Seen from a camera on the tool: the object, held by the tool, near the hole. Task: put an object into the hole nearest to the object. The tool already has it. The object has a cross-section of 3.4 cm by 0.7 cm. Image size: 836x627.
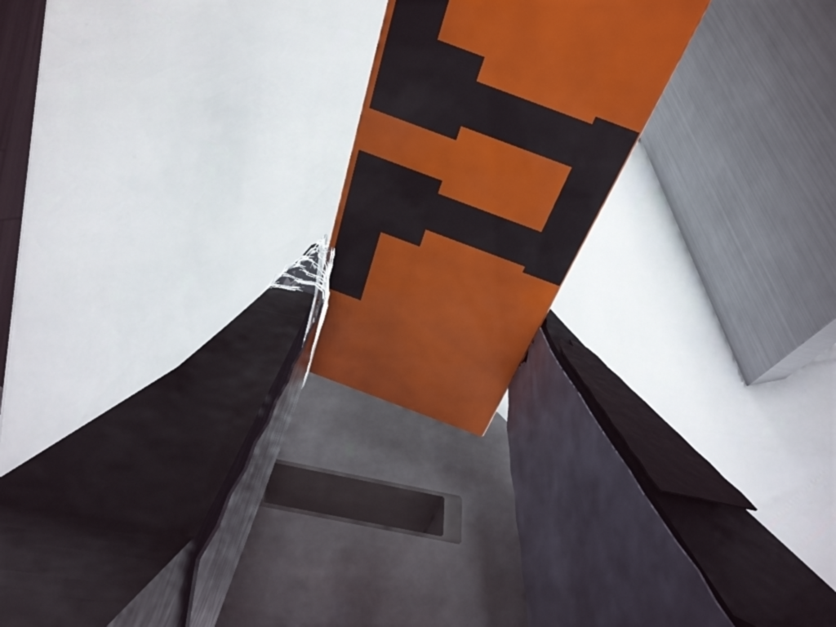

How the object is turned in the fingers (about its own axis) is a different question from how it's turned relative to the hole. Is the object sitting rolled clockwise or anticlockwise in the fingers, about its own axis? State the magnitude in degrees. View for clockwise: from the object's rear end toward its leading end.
Clockwise, 14 degrees
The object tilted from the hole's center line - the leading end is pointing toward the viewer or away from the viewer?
Toward
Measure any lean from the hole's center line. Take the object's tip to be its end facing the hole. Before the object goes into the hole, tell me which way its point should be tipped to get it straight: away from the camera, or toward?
Away
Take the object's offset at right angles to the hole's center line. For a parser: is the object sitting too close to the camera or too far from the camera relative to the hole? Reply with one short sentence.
It is too far from the camera.
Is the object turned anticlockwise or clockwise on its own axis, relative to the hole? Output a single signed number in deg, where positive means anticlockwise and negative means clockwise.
-11
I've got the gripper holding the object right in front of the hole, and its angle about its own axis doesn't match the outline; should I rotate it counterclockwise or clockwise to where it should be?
Rotate it 11° counterclockwise.
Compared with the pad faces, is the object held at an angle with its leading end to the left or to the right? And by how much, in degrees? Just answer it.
Right, 1 degree
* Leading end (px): [395, 390]
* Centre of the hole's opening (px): [356, 499]
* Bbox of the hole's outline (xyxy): [261, 462, 444, 536]
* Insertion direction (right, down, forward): [-0.26, 0.70, 0.67]
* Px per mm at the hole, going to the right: 5.0
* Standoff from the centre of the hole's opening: 27.6 mm
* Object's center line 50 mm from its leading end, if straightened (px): [487, 147]
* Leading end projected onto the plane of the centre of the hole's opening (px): [363, 474]
